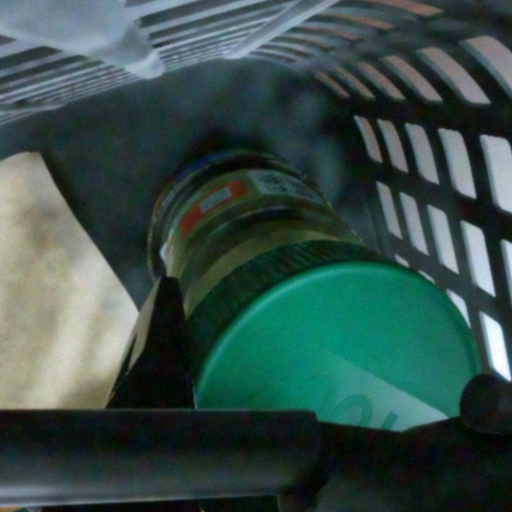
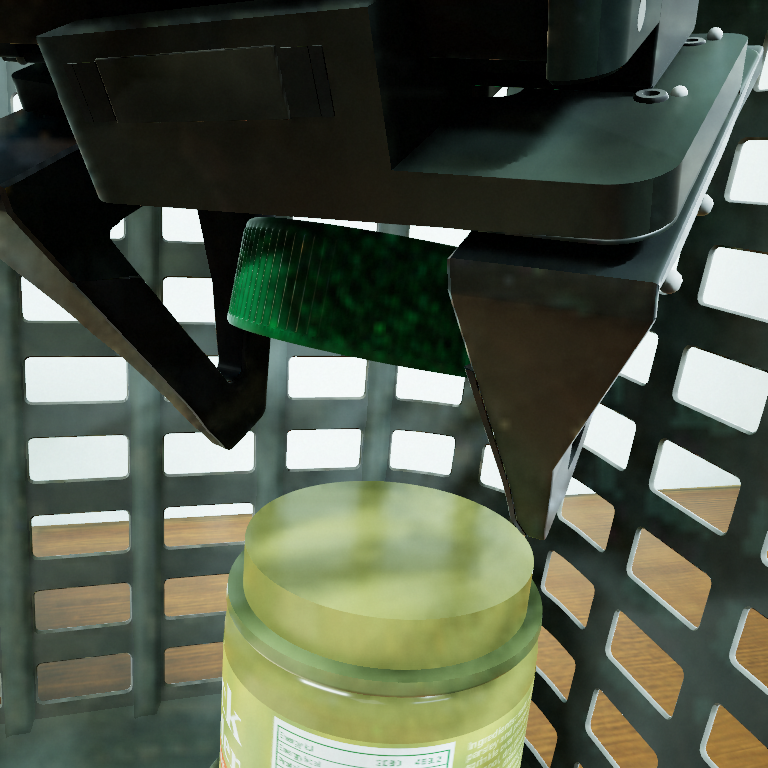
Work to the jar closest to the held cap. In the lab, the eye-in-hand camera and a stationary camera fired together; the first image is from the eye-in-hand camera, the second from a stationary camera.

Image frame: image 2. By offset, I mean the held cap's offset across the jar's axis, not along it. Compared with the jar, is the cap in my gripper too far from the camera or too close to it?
It's too far from the camera.
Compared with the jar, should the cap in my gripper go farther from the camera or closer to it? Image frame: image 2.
It should go closer to the camera.
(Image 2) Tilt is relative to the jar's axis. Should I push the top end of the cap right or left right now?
Left
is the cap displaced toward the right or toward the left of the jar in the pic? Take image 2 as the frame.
toward the left
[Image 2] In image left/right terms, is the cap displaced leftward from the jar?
Yes
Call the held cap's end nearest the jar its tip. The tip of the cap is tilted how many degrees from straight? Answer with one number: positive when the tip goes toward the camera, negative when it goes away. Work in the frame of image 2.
+9°
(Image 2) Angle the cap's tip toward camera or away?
away
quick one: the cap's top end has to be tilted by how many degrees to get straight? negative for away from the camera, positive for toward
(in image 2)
+9°
